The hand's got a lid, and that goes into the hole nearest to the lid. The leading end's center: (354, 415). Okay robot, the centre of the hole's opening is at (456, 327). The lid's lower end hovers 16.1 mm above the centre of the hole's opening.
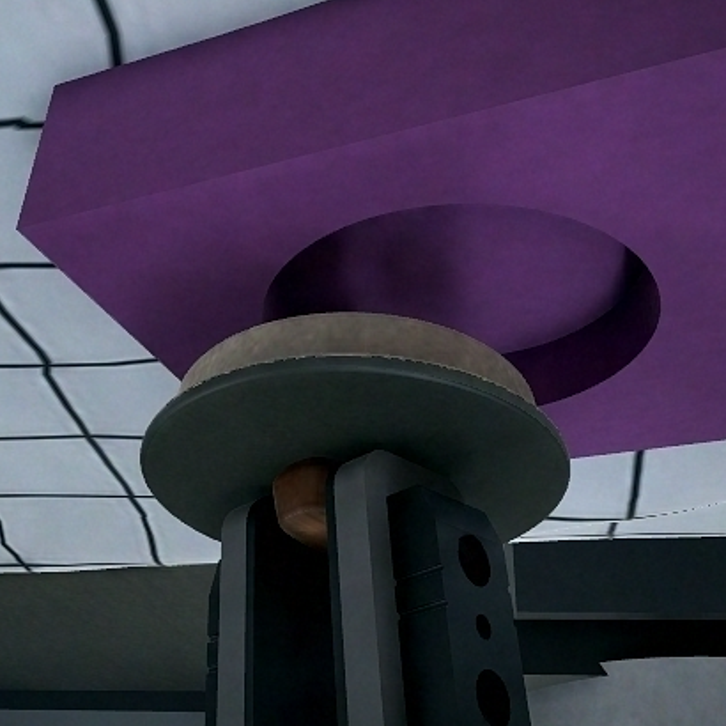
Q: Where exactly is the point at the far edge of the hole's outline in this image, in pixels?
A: (449, 416)

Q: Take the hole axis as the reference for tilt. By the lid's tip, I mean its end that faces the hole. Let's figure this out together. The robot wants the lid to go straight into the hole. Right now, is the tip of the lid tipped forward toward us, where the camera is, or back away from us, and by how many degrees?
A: Back away from us, 4 degrees.

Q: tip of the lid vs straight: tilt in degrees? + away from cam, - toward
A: +4°

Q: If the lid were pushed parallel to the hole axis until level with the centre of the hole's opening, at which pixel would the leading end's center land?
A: (357, 324)

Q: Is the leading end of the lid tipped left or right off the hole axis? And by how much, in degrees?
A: 0 degrees

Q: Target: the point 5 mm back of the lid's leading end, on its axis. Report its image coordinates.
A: (353, 444)

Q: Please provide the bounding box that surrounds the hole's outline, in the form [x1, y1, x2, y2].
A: [263, 203, 660, 416]

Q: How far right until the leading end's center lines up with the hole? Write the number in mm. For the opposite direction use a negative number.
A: 15.5

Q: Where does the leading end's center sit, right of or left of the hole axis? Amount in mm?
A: 15.5 mm left

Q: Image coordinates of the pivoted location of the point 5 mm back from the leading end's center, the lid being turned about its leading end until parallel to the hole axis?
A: (353, 445)

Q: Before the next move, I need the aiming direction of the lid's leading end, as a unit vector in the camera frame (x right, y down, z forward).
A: [0.05, -0.81, 0.59]
